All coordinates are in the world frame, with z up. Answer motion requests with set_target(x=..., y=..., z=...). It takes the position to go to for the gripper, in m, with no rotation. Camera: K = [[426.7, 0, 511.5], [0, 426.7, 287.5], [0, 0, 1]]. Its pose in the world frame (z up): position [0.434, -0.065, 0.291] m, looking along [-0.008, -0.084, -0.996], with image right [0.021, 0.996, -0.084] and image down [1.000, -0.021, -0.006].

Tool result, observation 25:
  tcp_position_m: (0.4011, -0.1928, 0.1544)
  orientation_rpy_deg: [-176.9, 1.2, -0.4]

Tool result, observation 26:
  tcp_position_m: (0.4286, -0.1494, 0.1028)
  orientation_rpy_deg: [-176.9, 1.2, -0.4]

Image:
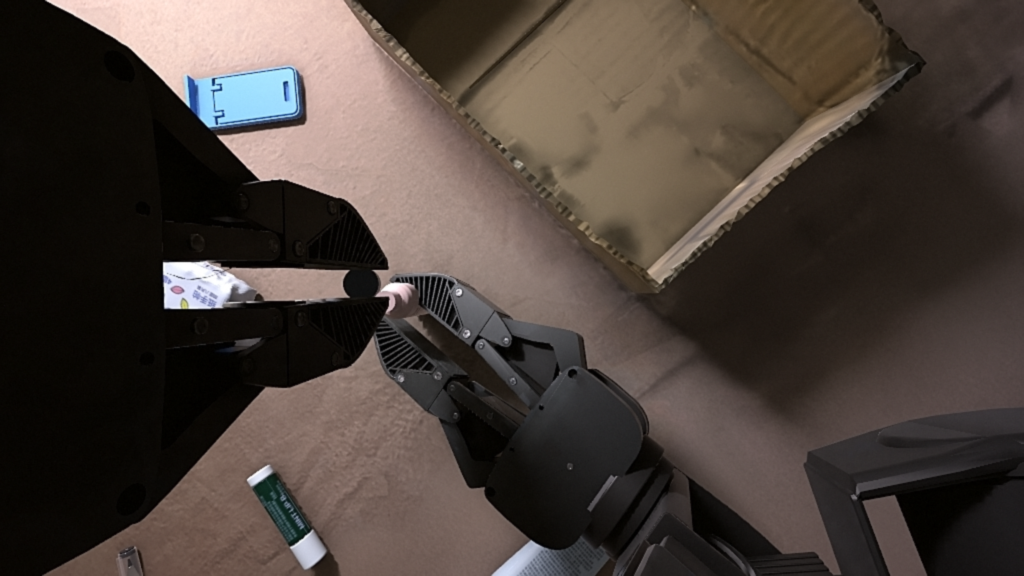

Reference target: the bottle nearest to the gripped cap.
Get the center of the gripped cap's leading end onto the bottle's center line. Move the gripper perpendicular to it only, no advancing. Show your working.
Now at (0.4286, -0.1494, 0.1028)
Move by (0.0089, 0.0014, 0.0000)
x: 0.4286 + 0.0089 = 0.4375
y: -0.1494 + 0.0014 = -0.1480
z: 0.1028 + 0.0000 = 0.1028
Final answer: set_target(x=0.4375, y=-0.1480, z=0.1028)
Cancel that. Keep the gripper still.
set_target(x=0.4286, y=-0.1494, z=0.1028)
